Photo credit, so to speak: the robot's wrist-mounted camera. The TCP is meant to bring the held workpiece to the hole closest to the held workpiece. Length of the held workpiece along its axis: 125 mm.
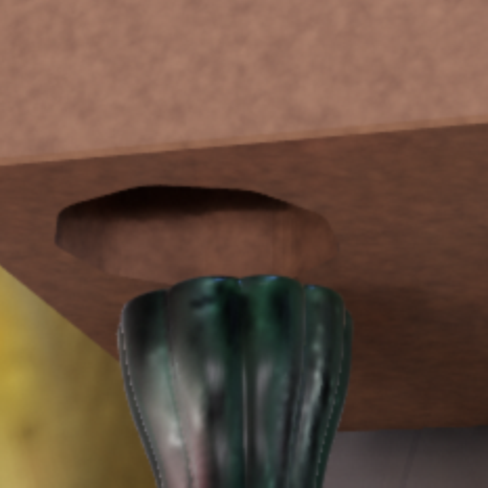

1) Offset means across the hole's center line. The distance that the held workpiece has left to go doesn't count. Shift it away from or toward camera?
Away
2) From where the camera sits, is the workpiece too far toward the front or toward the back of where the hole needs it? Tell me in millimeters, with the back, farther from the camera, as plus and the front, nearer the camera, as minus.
-3 mm
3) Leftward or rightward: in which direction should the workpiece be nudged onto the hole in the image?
Leftward
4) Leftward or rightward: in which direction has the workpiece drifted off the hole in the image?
Rightward
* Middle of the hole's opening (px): [195, 239]
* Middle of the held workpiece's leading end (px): [237, 304]
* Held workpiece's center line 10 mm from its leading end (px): [234, 405]
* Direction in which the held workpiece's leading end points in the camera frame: [0.02, -0.89, 0.46]
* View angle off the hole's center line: 70°
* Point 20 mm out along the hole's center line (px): [185, 436]
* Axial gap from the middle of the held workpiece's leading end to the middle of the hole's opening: 8 mm
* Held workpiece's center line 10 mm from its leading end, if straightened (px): [233, 405]
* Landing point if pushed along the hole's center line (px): [240, 232]
